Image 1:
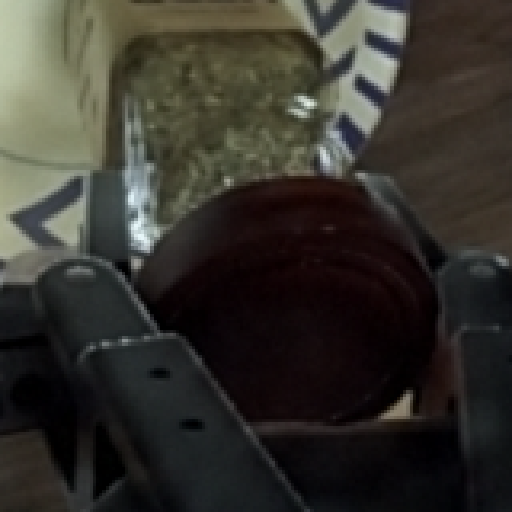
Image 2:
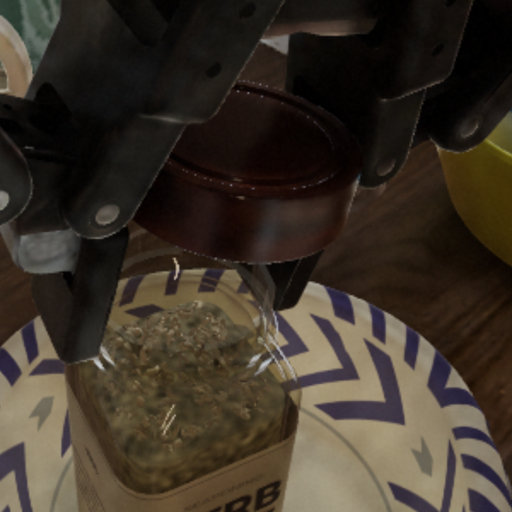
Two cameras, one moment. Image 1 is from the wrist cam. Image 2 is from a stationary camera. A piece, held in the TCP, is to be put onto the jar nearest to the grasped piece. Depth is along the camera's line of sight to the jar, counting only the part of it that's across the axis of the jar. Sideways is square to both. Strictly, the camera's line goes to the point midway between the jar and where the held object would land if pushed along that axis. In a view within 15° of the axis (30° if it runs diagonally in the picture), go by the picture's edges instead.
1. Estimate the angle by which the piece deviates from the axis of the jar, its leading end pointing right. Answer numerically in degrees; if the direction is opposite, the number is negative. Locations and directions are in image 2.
-7
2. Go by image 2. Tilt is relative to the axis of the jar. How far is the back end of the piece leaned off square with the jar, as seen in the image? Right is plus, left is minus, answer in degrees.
7°
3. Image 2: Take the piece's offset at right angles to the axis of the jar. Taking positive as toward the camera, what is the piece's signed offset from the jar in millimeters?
+0.9 mm
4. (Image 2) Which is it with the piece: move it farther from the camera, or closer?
Move it farther from the camera, 0.9 mm.
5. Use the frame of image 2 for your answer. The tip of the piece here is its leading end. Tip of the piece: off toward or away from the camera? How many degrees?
Toward, 5°
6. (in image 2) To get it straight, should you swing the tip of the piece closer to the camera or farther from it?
farther
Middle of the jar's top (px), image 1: (262, 225)
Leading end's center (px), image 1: (277, 296)
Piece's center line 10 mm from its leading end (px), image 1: (289, 343)
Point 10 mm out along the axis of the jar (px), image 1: (280, 260)
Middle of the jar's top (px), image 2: (181, 282)
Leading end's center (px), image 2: (226, 190)
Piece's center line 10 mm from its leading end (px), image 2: (237, 142)
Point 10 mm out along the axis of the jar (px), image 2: (182, 245)
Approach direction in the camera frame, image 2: [0.00, 0.78, 0.63]
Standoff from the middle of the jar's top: 24.3 mm
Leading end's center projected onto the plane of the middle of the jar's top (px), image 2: (219, 288)
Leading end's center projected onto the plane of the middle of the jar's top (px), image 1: (231, 205)
